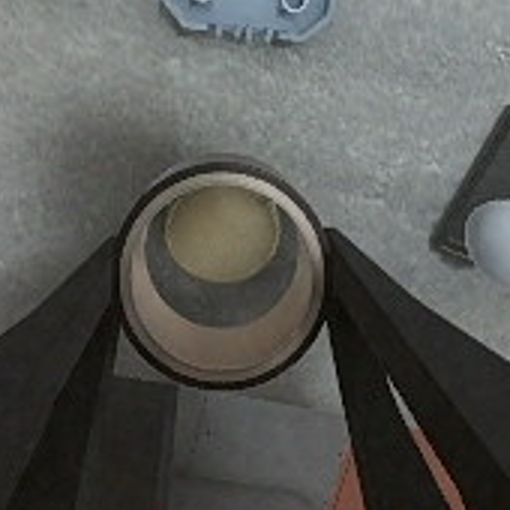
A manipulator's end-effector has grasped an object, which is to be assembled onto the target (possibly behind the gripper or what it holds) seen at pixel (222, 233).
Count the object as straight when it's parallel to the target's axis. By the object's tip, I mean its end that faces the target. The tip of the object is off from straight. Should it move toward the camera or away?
toward
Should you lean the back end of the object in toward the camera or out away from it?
away
